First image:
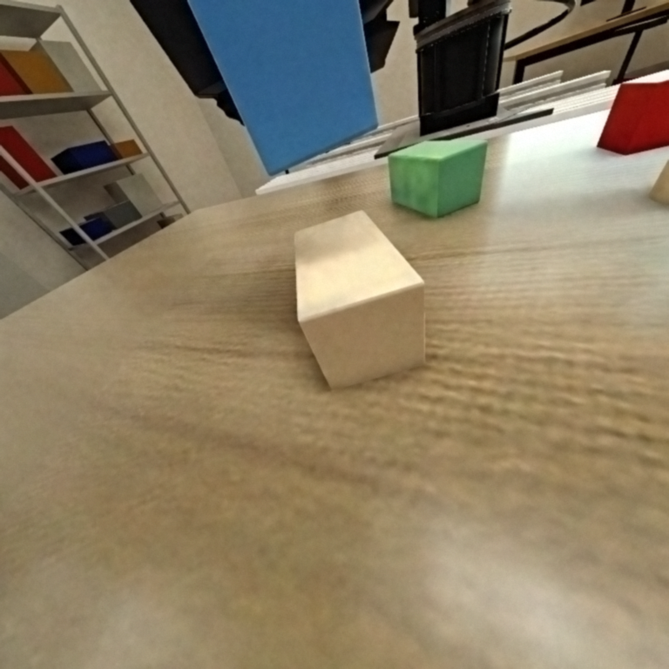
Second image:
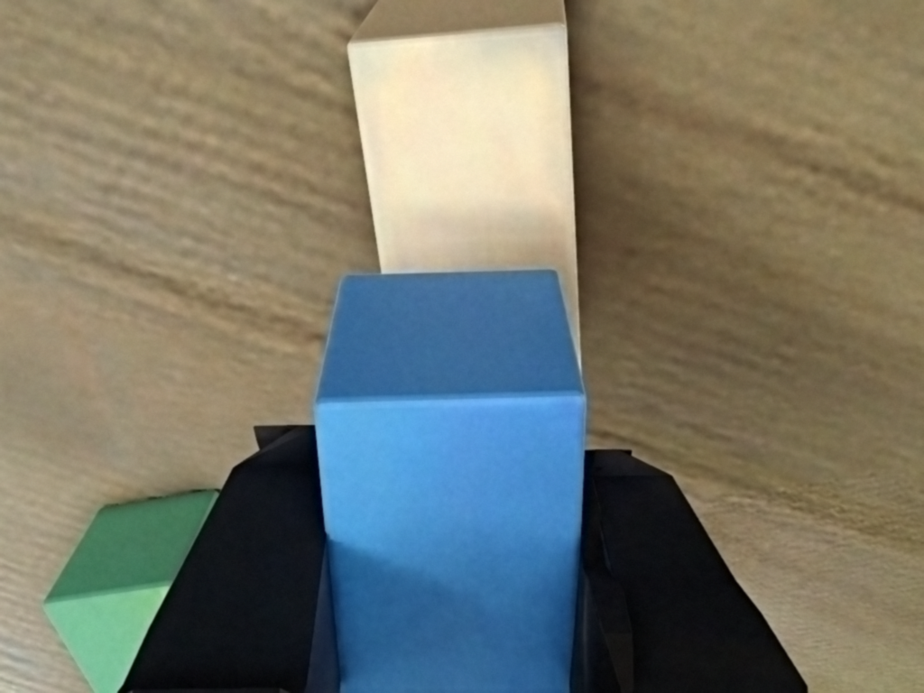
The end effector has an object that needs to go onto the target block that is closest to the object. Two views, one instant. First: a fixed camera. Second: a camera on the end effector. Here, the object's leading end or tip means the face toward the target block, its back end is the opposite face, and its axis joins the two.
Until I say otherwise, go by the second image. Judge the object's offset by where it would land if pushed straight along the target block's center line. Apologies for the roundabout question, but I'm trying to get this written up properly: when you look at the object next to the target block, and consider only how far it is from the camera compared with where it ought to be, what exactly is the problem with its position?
It's too far from the camera
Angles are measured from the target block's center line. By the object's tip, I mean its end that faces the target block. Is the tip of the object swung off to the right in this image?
No.
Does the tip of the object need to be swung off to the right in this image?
Yes.
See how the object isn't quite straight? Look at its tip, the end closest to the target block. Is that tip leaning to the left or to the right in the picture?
Left
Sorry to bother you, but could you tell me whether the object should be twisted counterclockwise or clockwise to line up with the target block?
Counterclockwise
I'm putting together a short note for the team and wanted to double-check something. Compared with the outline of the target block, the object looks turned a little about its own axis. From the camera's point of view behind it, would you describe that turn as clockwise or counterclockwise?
Clockwise
